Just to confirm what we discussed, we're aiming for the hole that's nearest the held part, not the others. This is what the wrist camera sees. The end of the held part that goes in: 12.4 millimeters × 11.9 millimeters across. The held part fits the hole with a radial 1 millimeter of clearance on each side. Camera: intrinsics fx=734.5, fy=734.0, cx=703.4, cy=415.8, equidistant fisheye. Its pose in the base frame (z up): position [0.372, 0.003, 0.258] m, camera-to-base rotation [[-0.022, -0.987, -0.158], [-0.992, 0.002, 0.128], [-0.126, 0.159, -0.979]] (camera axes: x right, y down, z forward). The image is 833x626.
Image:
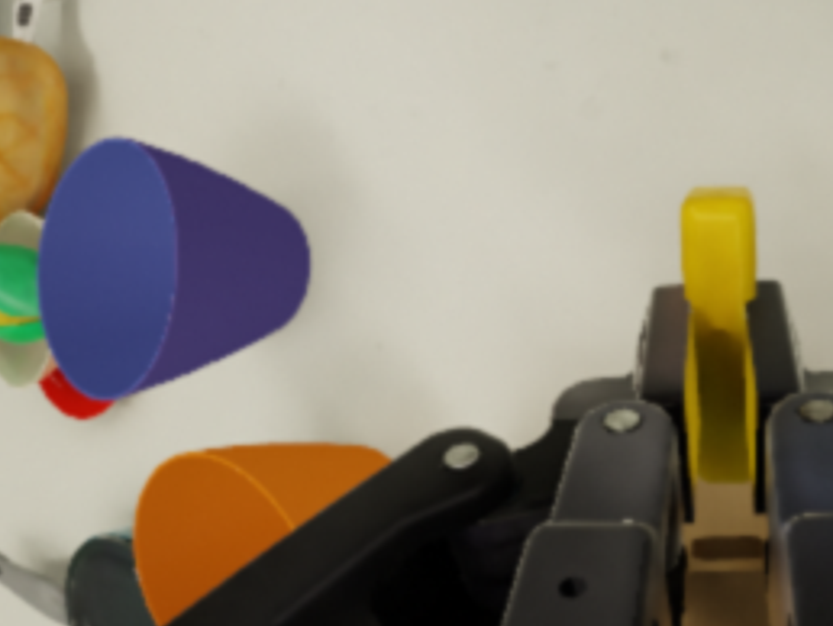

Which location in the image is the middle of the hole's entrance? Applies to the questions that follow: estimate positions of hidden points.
(728, 547)

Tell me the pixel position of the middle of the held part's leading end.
(727, 471)

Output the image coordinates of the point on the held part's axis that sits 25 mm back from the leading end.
(723, 352)

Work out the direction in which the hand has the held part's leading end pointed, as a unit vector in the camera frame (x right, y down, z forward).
[0.05, 0.86, 0.51]

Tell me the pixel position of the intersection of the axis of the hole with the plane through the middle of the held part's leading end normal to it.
(727, 471)

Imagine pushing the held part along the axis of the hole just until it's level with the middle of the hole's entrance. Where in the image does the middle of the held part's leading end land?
(729, 547)

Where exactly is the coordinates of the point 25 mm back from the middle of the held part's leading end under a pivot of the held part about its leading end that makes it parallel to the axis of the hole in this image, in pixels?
(725, 338)

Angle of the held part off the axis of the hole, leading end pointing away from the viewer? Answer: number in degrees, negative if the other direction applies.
22

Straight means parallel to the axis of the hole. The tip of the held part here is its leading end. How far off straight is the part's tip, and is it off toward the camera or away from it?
22°, away from the camera

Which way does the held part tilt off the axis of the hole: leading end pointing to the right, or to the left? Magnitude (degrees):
1° right

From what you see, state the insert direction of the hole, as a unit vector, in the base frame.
[-1.00, 0.00, 0.00]

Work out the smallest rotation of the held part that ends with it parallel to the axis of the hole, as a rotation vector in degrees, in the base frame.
[0, 22, 1]

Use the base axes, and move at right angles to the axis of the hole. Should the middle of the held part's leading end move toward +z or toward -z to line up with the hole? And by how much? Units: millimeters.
0.3 mm +z
